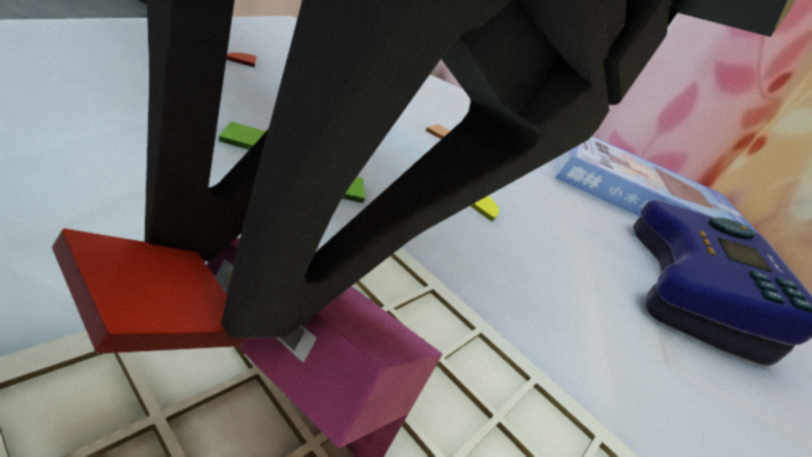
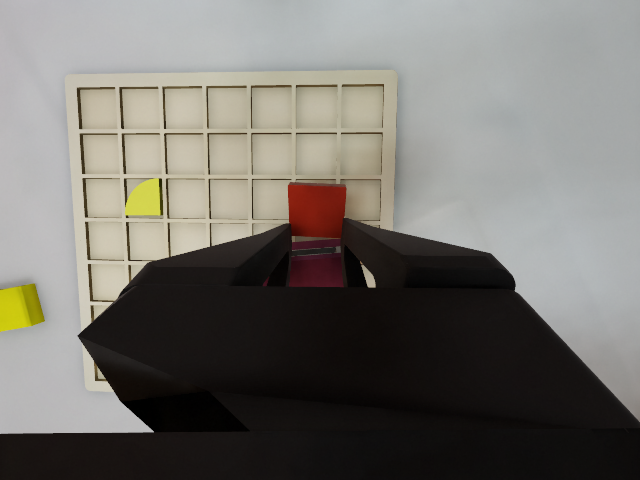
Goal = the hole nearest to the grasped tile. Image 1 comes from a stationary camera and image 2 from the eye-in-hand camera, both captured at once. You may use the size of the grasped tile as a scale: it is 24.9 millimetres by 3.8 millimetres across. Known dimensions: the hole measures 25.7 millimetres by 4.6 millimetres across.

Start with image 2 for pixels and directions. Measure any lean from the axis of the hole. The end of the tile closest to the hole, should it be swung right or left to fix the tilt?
It should be swung right.

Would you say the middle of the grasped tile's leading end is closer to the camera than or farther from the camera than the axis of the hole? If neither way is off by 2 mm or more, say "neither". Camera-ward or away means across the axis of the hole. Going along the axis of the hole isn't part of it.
neither

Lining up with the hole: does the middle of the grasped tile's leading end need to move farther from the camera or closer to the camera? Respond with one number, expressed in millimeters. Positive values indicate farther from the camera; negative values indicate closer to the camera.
0.3

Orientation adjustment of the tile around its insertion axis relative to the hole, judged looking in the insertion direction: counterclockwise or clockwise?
counterclockwise

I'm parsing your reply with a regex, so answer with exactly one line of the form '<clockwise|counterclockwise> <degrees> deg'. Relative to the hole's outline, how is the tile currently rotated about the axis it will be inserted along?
clockwise 8.8 deg

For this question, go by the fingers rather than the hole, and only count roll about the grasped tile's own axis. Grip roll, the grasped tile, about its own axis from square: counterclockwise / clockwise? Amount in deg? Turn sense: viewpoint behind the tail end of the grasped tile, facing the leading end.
4.1° clockwise

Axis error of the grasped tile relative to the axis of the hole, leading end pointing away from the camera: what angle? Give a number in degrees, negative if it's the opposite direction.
-0.3
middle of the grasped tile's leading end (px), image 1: (217, 295)
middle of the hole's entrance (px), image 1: (261, 306)
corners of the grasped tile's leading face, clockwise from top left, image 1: (196, 250), (252, 331), (241, 346), (187, 264)
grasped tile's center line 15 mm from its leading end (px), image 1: (142, 289)
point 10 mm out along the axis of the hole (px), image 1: (223, 306)
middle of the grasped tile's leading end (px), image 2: (316, 235)
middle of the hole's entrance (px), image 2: (310, 251)
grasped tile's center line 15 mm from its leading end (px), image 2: (316, 205)
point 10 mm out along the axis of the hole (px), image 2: (309, 234)
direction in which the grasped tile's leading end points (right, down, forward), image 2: [-0.02, 0.86, 0.51]
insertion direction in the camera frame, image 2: [0.03, 0.85, 0.52]
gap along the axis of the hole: 9.4 mm
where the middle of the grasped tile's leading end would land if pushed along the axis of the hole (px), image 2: (317, 251)
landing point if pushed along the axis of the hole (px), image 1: (252, 296)
